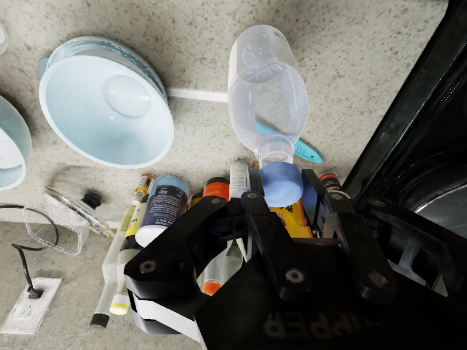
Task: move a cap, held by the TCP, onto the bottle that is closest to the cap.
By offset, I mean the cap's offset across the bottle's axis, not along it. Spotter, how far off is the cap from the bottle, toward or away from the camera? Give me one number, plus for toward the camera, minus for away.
+2.0 mm
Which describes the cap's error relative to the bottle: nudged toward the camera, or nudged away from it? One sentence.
It's nudged toward the camera.
